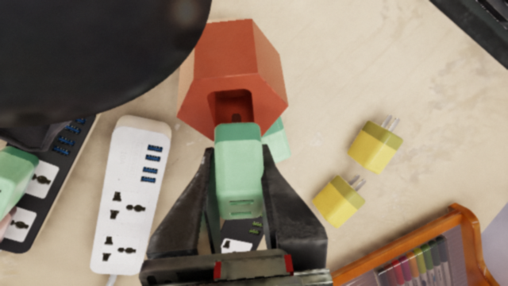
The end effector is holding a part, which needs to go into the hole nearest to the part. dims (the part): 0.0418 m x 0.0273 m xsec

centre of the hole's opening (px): [232, 112]
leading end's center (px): [236, 119]
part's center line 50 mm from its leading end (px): [240, 189]
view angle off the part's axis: 53°
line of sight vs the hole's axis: 51°
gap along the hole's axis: 3.9 mm
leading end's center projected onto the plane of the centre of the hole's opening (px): [235, 115]
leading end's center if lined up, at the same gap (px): [232, 116]
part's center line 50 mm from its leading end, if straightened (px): [239, 188]
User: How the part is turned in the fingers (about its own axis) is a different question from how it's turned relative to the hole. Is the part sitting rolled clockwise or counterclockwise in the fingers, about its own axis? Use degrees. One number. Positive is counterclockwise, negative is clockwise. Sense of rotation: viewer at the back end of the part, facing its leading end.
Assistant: -5
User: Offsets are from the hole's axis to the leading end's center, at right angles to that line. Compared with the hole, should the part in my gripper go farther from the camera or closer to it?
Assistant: It should go closer to the camera.
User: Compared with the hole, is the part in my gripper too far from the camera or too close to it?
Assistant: It's too far from the camera.
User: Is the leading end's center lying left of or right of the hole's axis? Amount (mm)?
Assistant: right, 2.2 mm
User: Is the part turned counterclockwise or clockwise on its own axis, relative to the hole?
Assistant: clockwise
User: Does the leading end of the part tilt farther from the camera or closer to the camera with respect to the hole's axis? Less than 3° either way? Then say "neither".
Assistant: neither
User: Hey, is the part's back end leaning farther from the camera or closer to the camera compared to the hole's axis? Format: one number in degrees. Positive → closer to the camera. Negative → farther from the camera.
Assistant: -1
